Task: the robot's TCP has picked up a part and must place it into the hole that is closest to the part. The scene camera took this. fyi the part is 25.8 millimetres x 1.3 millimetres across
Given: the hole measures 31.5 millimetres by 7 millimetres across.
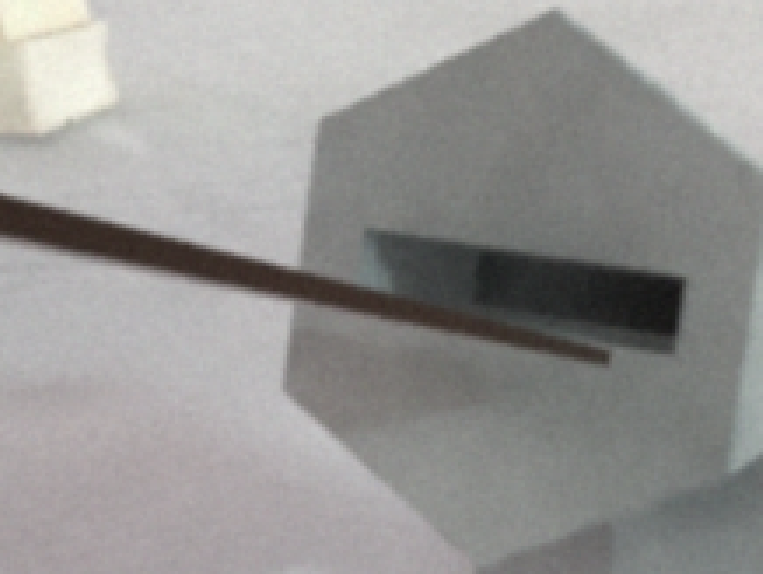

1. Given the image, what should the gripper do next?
Swing the part's rear end 8° toward the bottom of the picture, pivoting on its leading end. Move the part 4 mm toward the top of the picture. Then slide it straight in.
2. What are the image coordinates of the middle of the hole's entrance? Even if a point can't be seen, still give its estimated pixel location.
[515, 289]
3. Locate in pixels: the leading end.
[486, 334]
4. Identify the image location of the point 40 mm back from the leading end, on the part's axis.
[56, 237]
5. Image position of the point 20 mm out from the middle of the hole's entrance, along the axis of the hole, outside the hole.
[383, 284]
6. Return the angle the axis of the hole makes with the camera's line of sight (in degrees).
26°
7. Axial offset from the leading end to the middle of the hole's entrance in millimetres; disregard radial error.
3 mm
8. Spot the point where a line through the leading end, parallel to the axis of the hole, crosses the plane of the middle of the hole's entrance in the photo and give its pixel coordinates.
[503, 333]
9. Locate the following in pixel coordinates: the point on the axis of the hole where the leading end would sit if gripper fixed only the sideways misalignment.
[499, 289]
